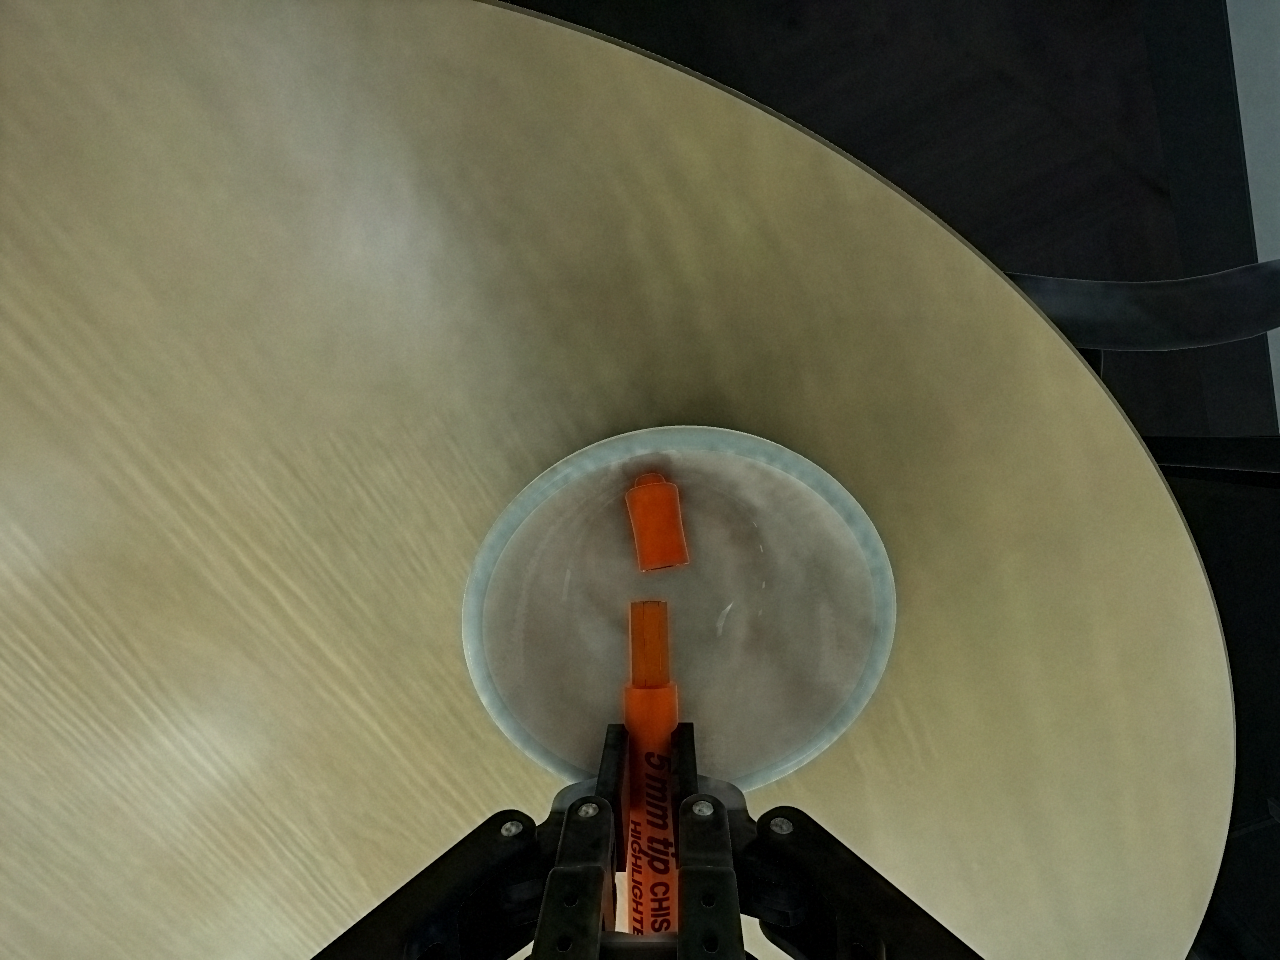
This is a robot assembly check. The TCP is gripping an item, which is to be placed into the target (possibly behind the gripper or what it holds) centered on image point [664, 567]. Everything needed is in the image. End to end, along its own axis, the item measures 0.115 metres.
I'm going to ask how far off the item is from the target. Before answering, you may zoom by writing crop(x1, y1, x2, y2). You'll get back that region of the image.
crop(550, 510, 800, 760)
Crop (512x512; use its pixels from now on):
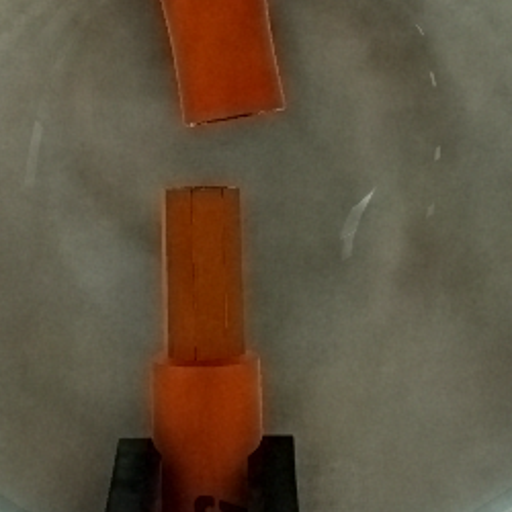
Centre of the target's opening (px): (235, 117)
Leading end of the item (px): (199, 187)
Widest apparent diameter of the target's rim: 87 px
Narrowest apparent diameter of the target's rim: 3 px
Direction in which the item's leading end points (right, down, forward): [-0.03, -0.98, 0.19]
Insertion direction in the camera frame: [-0.17, -0.97, 0.19]
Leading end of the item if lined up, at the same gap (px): (246, 179)
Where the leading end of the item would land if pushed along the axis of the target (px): (189, 125)
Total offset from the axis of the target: 8 mm
